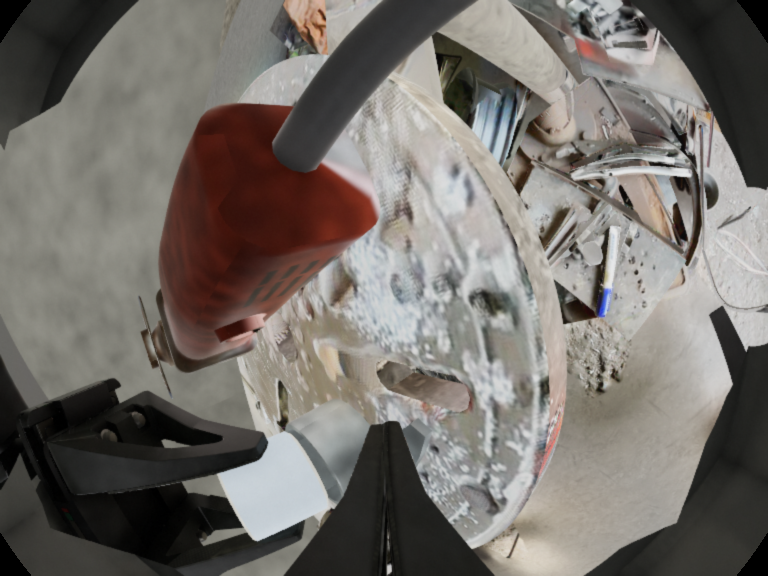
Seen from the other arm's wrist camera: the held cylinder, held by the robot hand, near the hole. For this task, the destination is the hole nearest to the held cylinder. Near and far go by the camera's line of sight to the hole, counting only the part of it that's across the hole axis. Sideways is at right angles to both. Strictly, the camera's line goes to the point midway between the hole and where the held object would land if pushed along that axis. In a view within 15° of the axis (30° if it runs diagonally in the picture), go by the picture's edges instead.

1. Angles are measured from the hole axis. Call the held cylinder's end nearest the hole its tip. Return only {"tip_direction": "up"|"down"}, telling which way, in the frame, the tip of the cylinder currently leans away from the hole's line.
{"tip_direction": "down"}
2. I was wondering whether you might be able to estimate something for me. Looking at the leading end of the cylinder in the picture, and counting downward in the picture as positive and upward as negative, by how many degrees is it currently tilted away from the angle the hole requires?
+6°
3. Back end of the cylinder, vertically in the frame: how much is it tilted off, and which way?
6°, up
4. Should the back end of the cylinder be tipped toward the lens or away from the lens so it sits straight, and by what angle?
Toward the lens, 2°
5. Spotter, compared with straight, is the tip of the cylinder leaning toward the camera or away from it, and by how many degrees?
Toward the camera, 2°
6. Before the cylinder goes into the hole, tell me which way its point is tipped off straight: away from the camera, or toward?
Toward
